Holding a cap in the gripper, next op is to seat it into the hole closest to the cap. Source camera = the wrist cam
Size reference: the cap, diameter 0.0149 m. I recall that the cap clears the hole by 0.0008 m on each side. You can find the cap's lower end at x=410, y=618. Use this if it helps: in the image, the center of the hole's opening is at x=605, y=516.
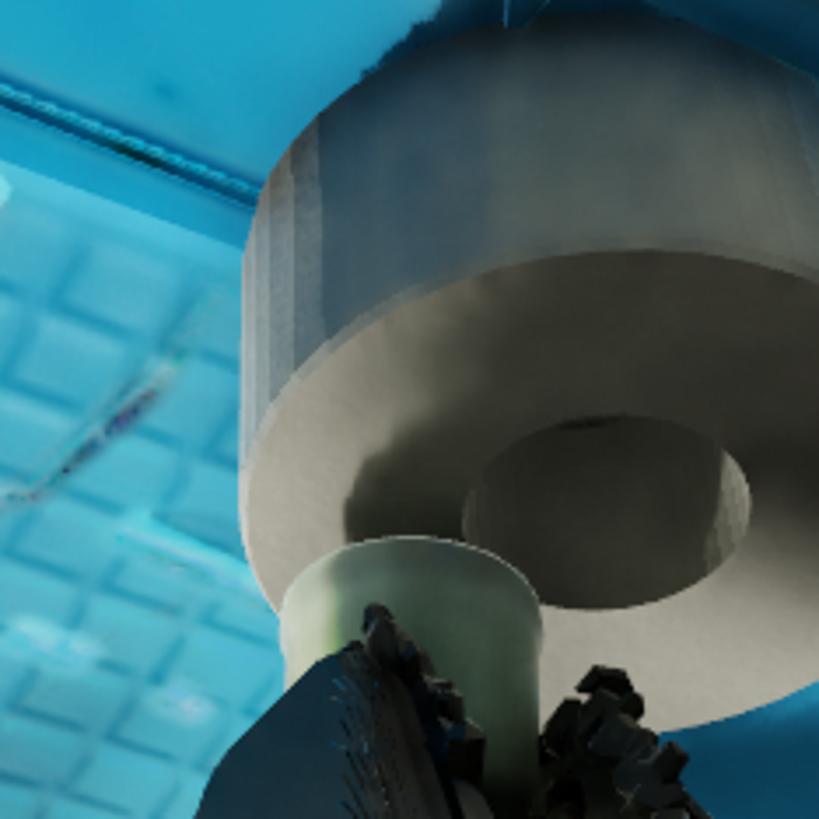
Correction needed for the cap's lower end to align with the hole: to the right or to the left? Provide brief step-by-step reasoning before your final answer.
Leading end at x=410, y=618, hole at x=605, y=516
Gap along the axis ≈ 4.6 mm
Pushed straight in, it lands at x=406, y=554
Its miss has a component of 201.6 px to the left
Scale that way ≈ 17.46 px/mm
Offset = 201.6 / 17.46 = 11.5 mm
Final answer: Right
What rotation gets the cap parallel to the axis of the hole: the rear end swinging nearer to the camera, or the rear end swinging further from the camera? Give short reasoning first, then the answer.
Leading end at x=410, y=618
10 mm back along its center line: x=412, y=776
If it were straight, that would be at x=419, y=769
The difference has a component of 6.0 px further from the camera
At about 11.58 px/mm, that's 6.0 / 11.58 = 0.5 mm
Its rear end leans asin(0.5 / 10) = 3° that way, so its leading end points nearer to the camera
Final answer: Nearer
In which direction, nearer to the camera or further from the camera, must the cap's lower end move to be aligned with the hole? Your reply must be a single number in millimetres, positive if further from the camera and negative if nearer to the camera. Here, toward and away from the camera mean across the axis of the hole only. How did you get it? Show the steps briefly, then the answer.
Leading end at x=410, y=618, hole at x=605, y=516
Gap along the axis ≈ 4.6 mm
Pushed straight in, it lands at x=406, y=554
Its miss has a component of 20.5 px further from the camera
Scale that way ≈ 11.65 px/mm
Offset = 20.5 / 11.65 = 1.8 mm
Final answer: -1.8
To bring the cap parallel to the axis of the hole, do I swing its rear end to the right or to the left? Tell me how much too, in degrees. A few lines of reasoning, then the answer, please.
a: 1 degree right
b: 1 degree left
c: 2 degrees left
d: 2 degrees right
Leading end at x=410, y=618
10 mm back along its center line: x=412, y=776
If it were straight, that would be at x=419, y=769
The difference has a component of 8.4 px to the left
At about 18.87 px/mm, that's 8.4 / 18.87 = 0.4 mm
Its rear end leans asin(0.4 / 10) = 2° that way, so its leading end points to the right
Final answer: d
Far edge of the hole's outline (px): x=611, y=610
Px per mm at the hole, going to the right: 17.6
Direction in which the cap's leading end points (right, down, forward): [0.03, -0.64, 0.77]
